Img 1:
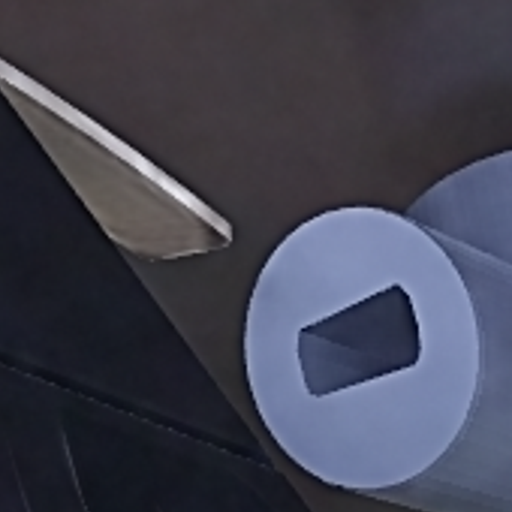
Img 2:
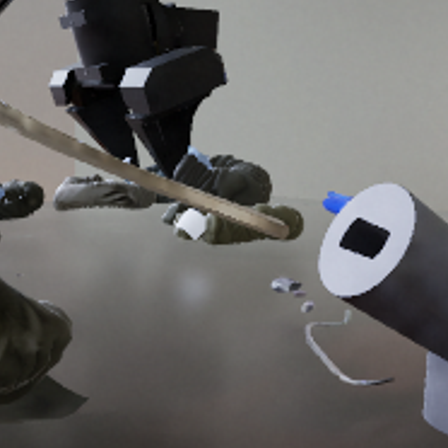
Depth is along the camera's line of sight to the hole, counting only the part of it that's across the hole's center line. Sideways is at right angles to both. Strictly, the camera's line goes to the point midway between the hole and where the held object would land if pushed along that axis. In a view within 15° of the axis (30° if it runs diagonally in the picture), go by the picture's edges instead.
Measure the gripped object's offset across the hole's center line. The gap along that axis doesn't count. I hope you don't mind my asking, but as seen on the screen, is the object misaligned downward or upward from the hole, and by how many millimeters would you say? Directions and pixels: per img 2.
Downward, 4.6 mm

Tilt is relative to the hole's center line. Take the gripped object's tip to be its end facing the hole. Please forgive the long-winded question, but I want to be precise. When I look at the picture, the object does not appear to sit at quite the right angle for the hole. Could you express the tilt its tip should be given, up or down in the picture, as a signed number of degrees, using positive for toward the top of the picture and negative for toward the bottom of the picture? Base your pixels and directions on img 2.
-8.4°

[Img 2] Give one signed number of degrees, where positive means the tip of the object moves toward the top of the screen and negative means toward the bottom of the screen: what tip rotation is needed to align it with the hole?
-8.4

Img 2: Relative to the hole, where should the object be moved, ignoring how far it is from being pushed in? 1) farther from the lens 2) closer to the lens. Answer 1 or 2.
1

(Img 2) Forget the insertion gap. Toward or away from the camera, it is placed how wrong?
Too much toward the camera

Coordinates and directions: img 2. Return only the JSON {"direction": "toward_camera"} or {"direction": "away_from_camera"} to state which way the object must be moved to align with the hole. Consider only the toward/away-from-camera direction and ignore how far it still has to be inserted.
{"direction": "away_from_camera"}
